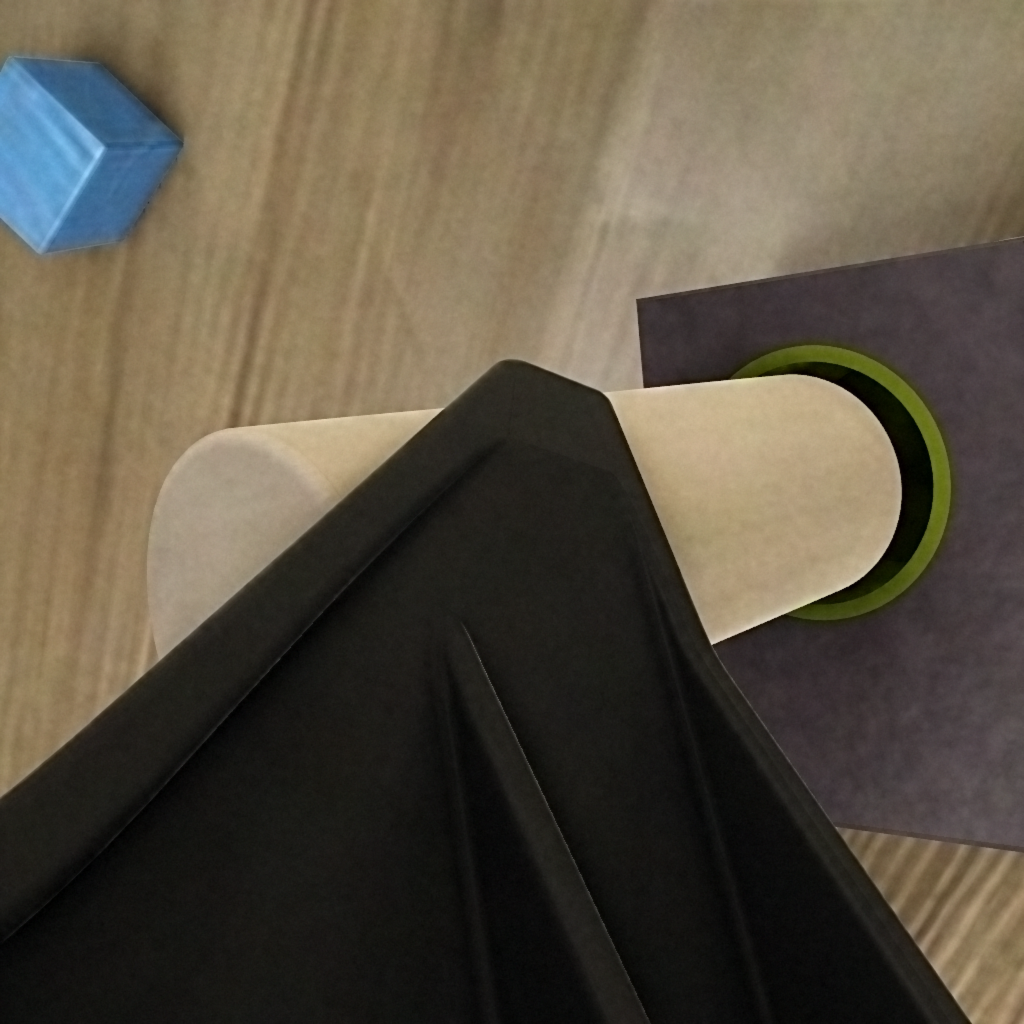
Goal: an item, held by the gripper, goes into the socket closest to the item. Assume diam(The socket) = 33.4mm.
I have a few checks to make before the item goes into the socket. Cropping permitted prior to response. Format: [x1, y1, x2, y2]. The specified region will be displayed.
[574, 190, 1024, 640]
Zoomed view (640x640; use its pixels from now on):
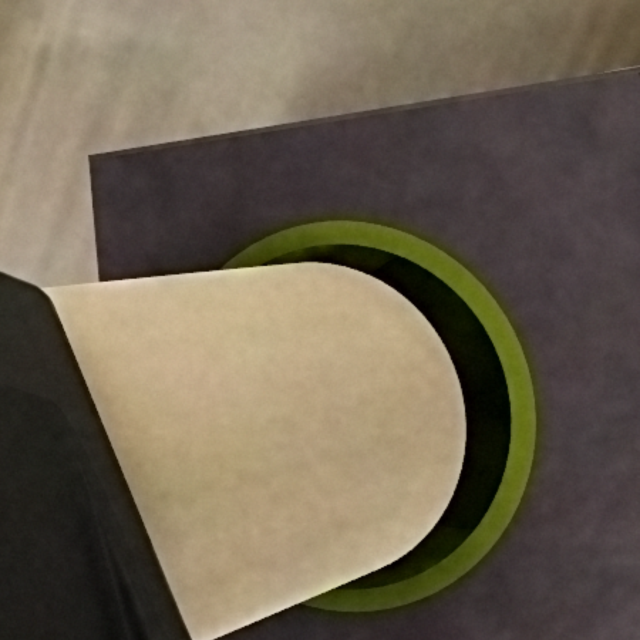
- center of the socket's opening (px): (335, 418)
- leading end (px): (316, 420)
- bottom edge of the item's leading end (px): (359, 574)
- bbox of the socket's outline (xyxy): [181, 245, 510, 589]
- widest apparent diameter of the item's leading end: 317 px
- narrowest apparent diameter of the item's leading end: 283 px
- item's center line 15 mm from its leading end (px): (236, 441)
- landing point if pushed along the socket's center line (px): (332, 416)

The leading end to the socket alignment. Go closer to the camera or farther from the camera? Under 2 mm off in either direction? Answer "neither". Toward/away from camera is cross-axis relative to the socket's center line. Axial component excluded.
neither

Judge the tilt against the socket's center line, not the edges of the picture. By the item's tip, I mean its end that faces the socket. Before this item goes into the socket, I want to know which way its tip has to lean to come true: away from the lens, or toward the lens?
Away from the lens

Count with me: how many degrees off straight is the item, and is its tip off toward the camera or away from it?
6 degrees, toward the camera.

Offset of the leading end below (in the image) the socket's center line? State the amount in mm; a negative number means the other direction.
0
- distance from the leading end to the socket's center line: 0 mm
